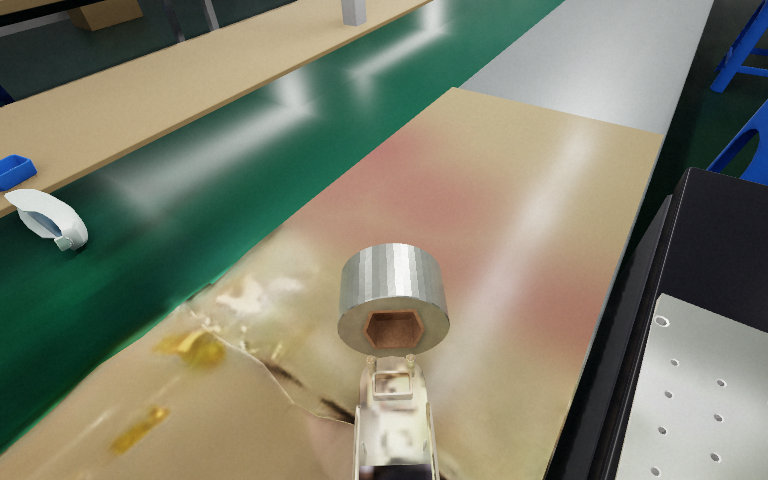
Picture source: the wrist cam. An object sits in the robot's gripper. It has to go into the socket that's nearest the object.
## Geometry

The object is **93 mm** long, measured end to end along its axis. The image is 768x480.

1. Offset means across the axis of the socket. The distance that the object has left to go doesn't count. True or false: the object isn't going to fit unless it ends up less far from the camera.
False
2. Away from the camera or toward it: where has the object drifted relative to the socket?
Toward it
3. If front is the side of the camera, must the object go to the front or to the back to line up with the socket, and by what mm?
To the back, 22.0 mm.
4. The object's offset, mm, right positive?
-1.6 mm
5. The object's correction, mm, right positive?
1.6 mm
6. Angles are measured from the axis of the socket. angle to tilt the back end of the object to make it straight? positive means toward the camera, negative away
+2°
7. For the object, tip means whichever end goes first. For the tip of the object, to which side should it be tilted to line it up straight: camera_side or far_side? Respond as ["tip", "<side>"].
["tip", "far_side"]
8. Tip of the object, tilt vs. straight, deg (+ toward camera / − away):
2°
